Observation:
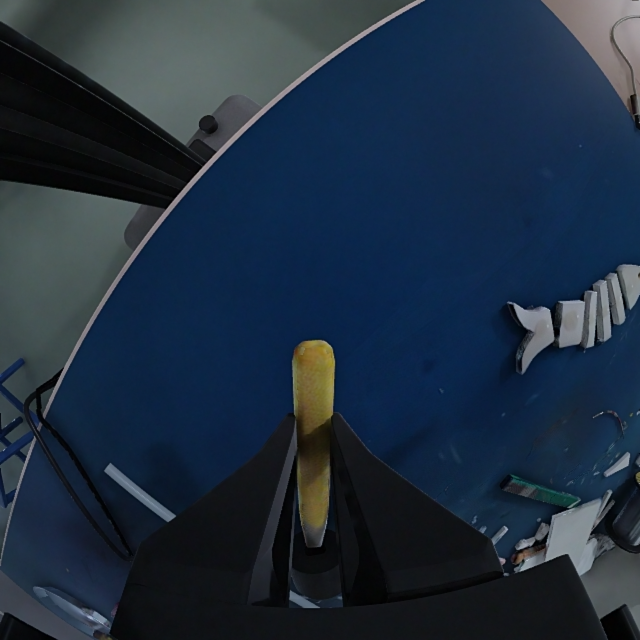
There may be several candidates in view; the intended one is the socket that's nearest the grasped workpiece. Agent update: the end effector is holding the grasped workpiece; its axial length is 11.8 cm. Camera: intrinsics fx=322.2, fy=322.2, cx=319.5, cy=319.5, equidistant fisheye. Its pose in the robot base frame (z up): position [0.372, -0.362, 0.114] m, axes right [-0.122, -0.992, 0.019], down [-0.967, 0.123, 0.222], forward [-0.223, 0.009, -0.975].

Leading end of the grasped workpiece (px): [314, 544]
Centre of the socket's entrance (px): [315, 549]
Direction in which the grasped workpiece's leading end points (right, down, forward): [-0.01, 0.93, 0.37]
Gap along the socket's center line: 5.8 mm
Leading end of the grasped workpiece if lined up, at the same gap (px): [313, 543]
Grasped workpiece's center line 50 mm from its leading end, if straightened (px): [298, 477]
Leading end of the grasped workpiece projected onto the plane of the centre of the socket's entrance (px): [315, 550]

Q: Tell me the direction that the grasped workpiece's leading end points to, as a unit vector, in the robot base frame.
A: [-0.98, 0.13, -0.15]

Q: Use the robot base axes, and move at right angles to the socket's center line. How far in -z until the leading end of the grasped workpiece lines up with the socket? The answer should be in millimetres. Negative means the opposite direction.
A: 0.5

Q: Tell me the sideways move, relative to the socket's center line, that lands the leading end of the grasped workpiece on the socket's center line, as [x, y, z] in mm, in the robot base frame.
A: [0.0, 0.2, -0.5]

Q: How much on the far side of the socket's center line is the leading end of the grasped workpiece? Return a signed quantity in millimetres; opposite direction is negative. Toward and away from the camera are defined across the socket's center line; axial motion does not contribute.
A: -0.5

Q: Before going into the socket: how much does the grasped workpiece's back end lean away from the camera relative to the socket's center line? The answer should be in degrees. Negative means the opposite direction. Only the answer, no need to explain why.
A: -10

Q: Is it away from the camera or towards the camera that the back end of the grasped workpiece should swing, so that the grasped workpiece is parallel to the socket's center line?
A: Away

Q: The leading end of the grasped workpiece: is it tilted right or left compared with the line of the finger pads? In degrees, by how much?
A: 0°
